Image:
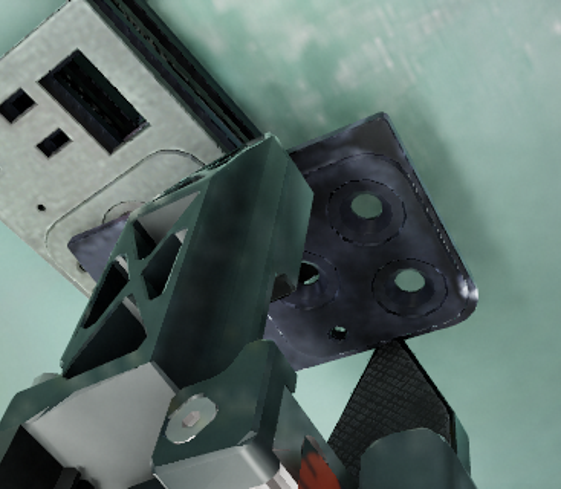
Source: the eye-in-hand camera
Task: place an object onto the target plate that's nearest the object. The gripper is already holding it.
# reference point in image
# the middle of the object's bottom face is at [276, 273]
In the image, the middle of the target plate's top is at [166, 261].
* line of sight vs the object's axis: 40 deg

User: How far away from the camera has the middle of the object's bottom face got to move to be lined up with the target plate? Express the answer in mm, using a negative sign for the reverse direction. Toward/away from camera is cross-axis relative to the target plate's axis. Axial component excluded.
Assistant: 8
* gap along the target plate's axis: 4 mm

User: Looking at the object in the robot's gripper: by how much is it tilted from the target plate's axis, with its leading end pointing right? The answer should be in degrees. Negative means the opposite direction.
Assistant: 4

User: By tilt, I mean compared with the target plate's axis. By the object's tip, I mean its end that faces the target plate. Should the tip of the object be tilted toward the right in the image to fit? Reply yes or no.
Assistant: no

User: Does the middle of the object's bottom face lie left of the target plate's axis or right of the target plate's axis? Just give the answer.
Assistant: right

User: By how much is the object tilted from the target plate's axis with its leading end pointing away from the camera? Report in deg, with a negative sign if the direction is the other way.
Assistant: -3

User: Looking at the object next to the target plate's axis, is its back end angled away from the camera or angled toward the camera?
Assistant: away
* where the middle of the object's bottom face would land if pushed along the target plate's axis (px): [278, 260]

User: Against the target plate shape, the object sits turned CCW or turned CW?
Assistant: CW

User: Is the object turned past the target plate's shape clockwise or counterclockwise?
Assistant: clockwise
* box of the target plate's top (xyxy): [44, 153, 291, 354]
